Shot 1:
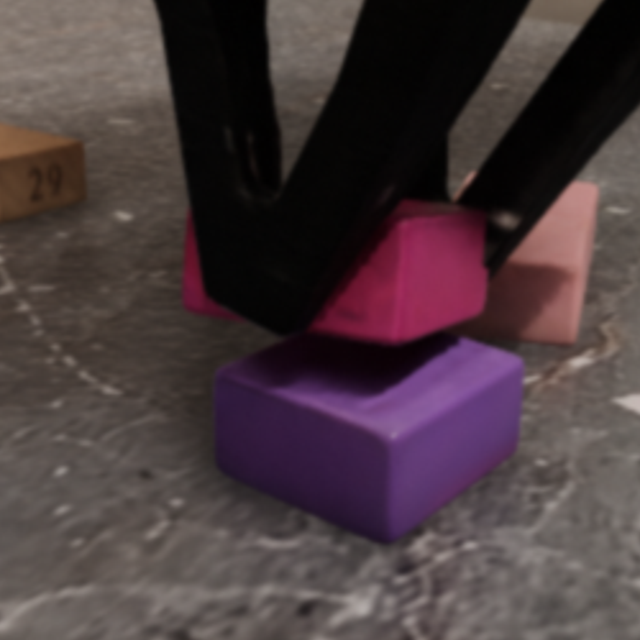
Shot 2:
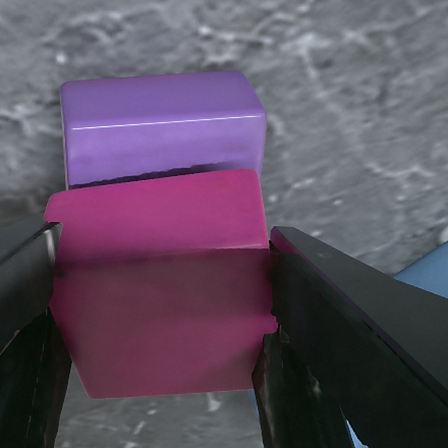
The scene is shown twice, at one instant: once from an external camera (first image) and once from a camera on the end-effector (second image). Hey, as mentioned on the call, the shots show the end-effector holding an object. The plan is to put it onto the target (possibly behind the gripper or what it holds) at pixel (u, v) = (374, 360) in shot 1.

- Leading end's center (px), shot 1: (341, 314)
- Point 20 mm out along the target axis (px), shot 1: (379, 215)
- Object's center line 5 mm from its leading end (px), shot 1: (344, 277)
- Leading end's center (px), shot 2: (168, 252)
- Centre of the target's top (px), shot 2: (166, 201)
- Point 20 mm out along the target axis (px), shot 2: (193, 290)
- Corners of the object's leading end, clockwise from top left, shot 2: (47, 189), (257, 162), (277, 307), (97, 323)
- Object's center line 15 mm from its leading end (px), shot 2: (167, 331)
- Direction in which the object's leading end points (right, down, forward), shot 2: [0.08, -0.60, 0.80]
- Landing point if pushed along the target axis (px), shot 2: (163, 232)
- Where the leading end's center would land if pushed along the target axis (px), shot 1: (340, 347)

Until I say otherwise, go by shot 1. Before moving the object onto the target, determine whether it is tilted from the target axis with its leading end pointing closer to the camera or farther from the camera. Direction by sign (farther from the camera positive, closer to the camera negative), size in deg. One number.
-12

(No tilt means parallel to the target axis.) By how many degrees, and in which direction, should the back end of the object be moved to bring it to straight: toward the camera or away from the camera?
12°, toward the camera

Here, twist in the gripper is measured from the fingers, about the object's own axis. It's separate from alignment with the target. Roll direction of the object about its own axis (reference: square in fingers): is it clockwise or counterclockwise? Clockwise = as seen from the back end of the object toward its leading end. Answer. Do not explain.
Counterclockwise

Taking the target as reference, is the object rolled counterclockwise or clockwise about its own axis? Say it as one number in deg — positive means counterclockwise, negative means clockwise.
12

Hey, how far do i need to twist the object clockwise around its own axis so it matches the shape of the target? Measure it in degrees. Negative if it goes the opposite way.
12

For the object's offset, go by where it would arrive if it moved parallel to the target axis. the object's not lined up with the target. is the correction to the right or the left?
to the right

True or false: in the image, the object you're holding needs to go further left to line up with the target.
False

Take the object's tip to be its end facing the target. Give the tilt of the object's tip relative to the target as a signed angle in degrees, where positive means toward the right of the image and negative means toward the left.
-3°

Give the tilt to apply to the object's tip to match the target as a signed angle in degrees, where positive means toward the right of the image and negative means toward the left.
+3°

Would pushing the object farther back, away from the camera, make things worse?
Yes

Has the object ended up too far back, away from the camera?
Yes

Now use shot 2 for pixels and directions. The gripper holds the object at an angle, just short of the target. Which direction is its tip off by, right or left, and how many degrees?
Right, 12 degrees
